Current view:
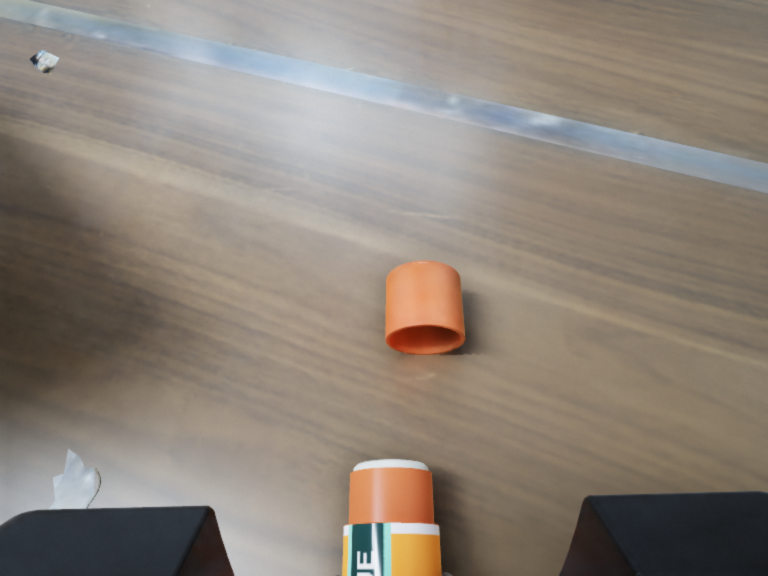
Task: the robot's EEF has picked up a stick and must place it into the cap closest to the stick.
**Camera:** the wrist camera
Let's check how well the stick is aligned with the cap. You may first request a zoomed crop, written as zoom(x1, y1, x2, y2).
zoom(250, 206, 620, 576)
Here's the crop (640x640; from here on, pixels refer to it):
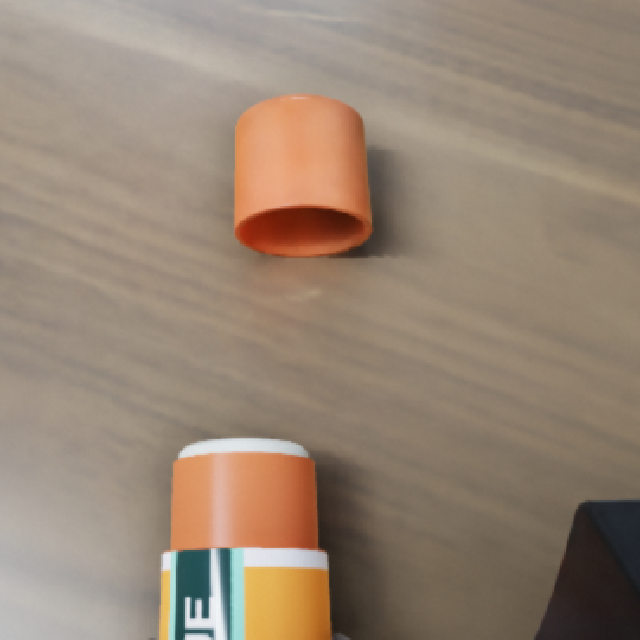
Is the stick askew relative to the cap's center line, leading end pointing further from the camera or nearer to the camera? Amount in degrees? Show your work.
If it were straight, the stick would be seen about 81° from end-on
It's seen about 80° from end-on
Its back end leans 81 - 80 = 1° nearer to the camera, so its leading end points further from the camera
So: further, 1 degree
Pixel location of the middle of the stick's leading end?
x=243, y=449
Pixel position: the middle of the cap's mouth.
x=302, y=233
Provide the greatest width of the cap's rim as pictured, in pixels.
126 px
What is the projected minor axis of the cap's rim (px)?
48 px
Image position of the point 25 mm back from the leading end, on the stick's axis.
x=245, y=610
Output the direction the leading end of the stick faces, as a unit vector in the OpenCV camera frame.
[0.00, -0.87, 0.49]
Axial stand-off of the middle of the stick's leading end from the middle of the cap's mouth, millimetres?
41.0 mm
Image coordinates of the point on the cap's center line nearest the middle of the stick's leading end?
x=310, y=449
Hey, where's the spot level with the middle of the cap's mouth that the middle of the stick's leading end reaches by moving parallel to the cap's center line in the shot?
x=243, y=233
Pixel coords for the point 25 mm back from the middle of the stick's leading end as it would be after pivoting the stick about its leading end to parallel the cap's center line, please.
x=243, y=610
